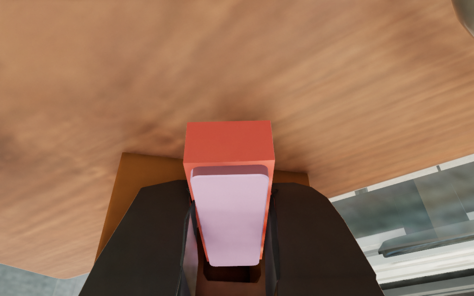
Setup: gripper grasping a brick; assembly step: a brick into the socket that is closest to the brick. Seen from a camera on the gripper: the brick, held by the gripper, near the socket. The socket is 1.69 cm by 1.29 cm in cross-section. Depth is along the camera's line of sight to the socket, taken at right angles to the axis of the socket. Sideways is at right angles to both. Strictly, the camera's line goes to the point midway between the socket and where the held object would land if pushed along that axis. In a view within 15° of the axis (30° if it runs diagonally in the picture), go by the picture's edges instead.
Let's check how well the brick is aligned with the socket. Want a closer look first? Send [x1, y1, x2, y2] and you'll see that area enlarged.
[130, 56, 370, 296]
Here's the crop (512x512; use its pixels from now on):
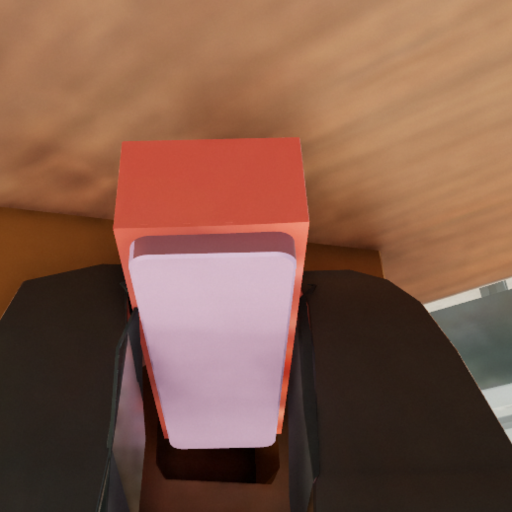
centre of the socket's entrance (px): (218, 433)
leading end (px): (222, 408)
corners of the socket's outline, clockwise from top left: (159, 384), (275, 392), (280, 484), (155, 478)
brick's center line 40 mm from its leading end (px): (213, 242)
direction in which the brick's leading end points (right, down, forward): [0.01, 0.62, 0.79]
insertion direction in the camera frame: [-0.22, 0.61, 0.76]
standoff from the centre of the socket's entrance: 3.1 mm
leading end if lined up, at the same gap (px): (223, 425)
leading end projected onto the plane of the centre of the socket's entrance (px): (217, 417)
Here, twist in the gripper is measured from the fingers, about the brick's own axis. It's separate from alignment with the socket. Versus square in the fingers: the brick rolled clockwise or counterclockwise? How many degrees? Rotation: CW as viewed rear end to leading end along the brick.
counterclockwise, 0.8 deg
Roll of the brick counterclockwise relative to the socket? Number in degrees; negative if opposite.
0.1
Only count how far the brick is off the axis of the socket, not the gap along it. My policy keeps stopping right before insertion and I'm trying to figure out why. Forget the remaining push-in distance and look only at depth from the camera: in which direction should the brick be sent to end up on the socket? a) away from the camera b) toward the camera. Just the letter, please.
b
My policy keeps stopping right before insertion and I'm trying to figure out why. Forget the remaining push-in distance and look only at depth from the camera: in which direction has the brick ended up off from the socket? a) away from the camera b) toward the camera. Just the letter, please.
a
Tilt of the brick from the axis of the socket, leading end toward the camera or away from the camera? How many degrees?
away, 7.1 deg
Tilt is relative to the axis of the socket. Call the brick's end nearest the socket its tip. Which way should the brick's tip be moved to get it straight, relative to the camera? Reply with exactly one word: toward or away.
toward
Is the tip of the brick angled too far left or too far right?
Too far right
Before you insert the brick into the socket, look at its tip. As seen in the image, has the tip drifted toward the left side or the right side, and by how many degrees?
The right side, 11.5 degrees
